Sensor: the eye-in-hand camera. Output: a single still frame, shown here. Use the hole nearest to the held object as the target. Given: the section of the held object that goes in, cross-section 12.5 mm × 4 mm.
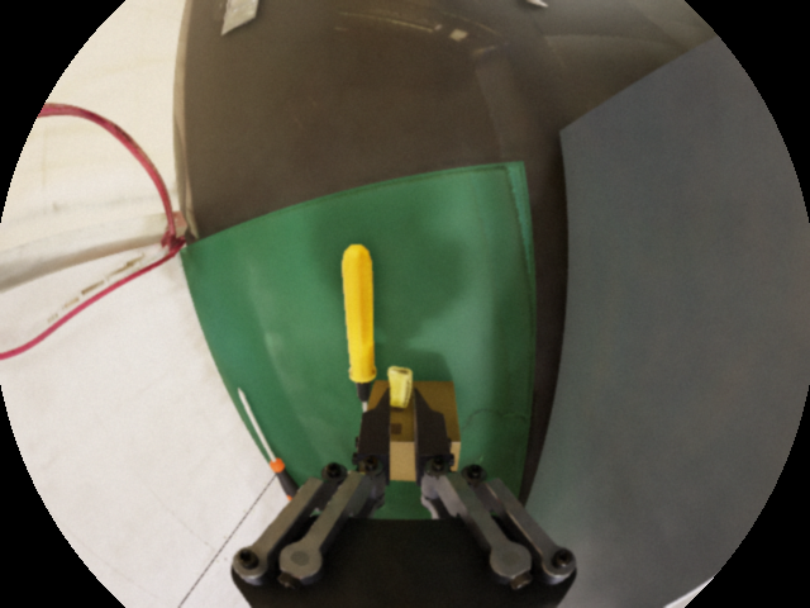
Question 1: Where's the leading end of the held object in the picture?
(397, 404)
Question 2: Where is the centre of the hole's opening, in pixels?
(390, 407)
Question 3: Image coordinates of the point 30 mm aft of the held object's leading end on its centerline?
(401, 375)
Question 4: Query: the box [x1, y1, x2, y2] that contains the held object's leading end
[388, 400, 406, 408]
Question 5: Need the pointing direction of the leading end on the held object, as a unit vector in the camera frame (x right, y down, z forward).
[-0.08, 0.77, 0.63]
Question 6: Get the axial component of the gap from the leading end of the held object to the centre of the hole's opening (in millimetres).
3 mm
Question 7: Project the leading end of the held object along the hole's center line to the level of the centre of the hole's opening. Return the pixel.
(398, 407)
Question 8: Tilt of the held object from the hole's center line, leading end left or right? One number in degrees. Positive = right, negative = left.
-5
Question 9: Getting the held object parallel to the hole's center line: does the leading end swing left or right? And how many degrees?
Right, 5°
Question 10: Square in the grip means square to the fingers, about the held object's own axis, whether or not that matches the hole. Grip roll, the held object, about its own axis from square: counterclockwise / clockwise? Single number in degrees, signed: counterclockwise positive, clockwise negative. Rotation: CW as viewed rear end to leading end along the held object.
-6
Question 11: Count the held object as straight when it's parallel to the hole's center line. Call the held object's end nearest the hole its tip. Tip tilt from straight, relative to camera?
20° away from the camera.
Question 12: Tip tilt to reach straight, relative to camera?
20° toward the camera.
